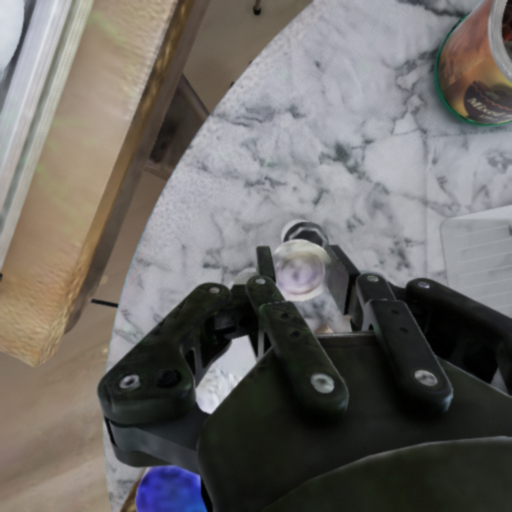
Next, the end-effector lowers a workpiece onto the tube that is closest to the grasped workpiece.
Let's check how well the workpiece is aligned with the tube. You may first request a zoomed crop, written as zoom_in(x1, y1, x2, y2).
zoom_in(240, 230, 350, 340)
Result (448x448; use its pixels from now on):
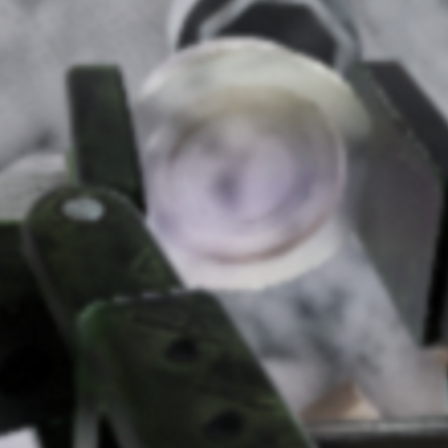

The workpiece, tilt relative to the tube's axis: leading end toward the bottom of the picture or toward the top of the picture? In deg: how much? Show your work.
Leading end at (229, 131)
10 mm back along its center line: (240, 167)
If it were straight, that would be at (233, 143)
The difference has a component of 24.5 px toward the bottom of the picture
At about 7.56 px/mm, that's 24.5 / 7.56 = 3.2 mm
Its rear end leans asin(3.2 / 10) = 19° that way, so its leading end points toward the top of the picture
Answer: 19 deg up

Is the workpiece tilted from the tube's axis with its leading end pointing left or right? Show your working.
Leading end at (229, 131)
10 mm back along its center line: (240, 167)
If it were straight, that would be at (233, 143)
The difference has a component of 6.8 px right
At about 7.73 px/mm, that's 6.8 / 7.73 = 0.9 mm
Its rear end leans asin(0.9 / 10) = 5° that way, so its leading end points left
Answer: Left

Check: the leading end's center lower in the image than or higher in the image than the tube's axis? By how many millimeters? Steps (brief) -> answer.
Leading end at (229, 131), tube at (276, 69)
Gap along the axis ≈ 8.9 mm
Pushed straight on, it lands at (225, 121)
Its miss has a component of 52.4 px toward the bottom of the picture
Scale that way ≈ 6.88 px/mm
Offset = 52.4 / 6.88 = 7.6 mm
Answer: 7.6 mm lower

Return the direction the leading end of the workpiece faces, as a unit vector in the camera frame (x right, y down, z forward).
[-0.02, -0.45, 0.89]

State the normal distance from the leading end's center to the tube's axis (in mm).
10.4
